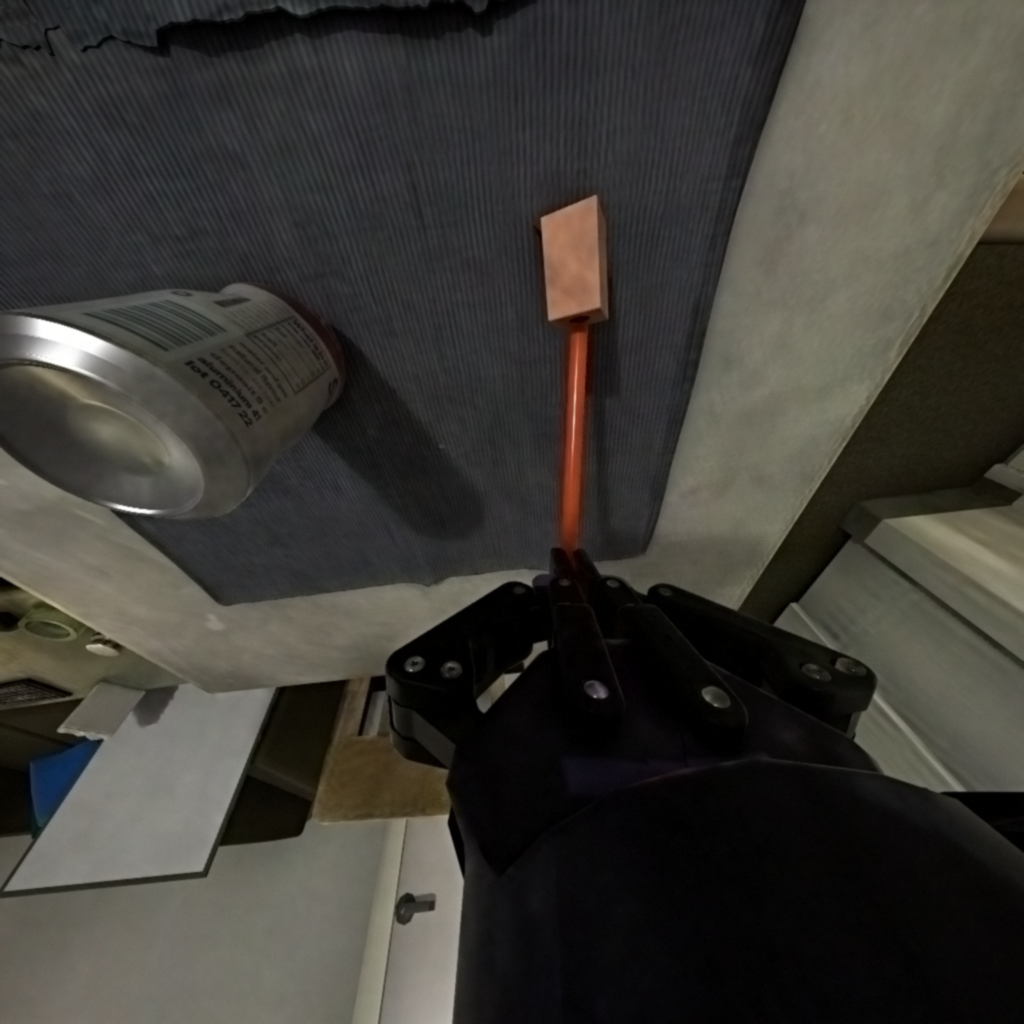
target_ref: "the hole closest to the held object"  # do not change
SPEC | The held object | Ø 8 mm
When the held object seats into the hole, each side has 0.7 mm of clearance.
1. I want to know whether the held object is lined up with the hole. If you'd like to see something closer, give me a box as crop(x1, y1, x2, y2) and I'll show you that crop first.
crop(530, 290, 630, 390)
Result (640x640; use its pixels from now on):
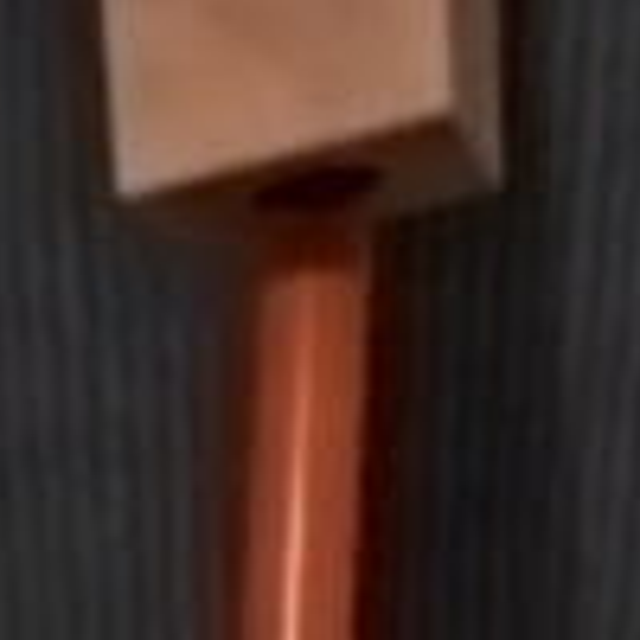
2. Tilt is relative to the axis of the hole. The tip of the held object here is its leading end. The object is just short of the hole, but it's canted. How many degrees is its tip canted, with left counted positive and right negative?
-6°
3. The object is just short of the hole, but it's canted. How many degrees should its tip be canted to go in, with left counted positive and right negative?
+6°
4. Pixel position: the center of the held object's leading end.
[316, 237]
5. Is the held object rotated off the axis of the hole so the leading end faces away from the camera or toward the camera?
away
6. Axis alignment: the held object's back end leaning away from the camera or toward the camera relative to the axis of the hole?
toward
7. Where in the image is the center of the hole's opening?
[317, 189]
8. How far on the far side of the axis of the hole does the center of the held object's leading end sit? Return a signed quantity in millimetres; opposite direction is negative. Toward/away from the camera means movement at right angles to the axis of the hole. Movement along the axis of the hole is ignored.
7.3
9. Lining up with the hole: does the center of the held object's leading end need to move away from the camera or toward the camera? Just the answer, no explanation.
toward
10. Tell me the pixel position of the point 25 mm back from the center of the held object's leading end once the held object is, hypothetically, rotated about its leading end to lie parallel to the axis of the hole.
[334, 591]
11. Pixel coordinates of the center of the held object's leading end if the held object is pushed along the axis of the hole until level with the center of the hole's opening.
[315, 218]
